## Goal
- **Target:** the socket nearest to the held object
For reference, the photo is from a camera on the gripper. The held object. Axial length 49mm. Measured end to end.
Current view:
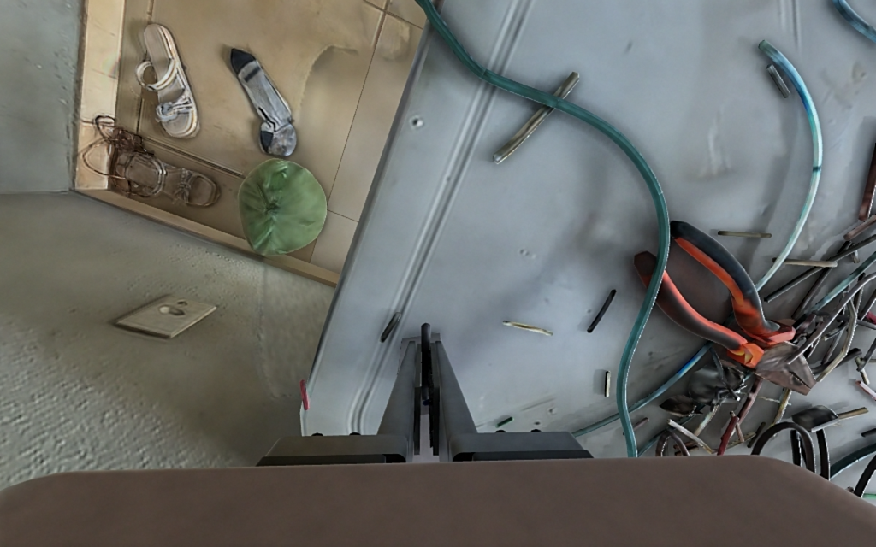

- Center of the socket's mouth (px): (429, 401)
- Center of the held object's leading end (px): (424, 400)
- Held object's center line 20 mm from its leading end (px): (425, 370)
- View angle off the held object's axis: 43 degrees
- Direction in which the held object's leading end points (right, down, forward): [-0.03, 0.92, 0.40]
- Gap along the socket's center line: 1.2 mm
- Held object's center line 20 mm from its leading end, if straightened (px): (418, 367)
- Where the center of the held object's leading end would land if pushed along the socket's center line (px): (425, 402)

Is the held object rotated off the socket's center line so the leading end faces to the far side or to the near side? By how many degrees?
9 degrees to the far side

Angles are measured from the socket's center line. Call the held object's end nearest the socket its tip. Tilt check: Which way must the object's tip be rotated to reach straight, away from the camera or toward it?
The tip must be rotated 9° toward the camera.

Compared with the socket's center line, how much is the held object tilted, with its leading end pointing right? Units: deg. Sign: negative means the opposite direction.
-8

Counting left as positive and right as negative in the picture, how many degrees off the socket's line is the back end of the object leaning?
-8°
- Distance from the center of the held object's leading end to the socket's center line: 2.2 mm
